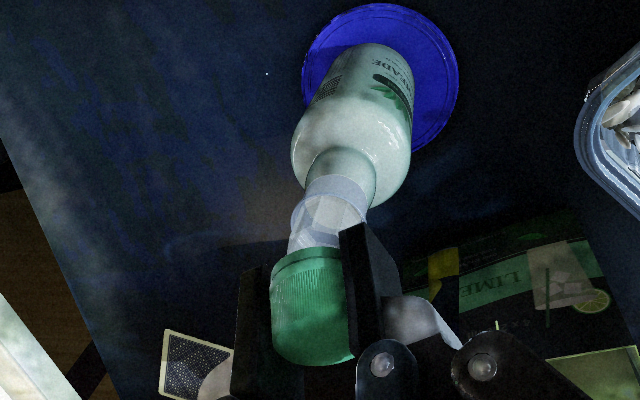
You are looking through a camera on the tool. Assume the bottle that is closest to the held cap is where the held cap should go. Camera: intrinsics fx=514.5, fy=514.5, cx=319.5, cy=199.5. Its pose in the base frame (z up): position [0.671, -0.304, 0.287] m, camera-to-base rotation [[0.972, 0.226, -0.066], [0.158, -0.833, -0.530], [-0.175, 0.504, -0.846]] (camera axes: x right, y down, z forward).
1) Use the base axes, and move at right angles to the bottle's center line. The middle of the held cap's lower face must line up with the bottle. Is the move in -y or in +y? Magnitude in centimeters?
0.02 cm -y
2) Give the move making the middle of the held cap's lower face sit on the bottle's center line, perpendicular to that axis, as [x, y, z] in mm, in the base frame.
[-0.6, -0.2, 0.0]
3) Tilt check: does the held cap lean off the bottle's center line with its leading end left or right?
Left
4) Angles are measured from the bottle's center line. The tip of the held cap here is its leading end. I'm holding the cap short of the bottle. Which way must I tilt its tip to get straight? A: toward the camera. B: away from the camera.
B
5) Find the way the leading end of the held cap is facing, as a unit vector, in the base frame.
[-0.30, 0.21, -0.93]
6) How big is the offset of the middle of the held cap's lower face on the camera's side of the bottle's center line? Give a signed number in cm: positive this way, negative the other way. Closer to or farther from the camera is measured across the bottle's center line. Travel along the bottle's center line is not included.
0.02
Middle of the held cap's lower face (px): (316, 274)
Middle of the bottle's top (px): (319, 255)
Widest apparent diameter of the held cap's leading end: 91 px
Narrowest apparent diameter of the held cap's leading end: 54 px
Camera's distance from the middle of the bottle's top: 15.0 cm
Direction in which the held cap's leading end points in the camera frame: [-0.09, -0.71, 0.70]
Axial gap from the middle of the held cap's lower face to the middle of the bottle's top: 0.91 cm
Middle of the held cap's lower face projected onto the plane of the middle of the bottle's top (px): (321, 255)
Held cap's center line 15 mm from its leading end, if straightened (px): (305, 312)
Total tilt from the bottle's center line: 21°
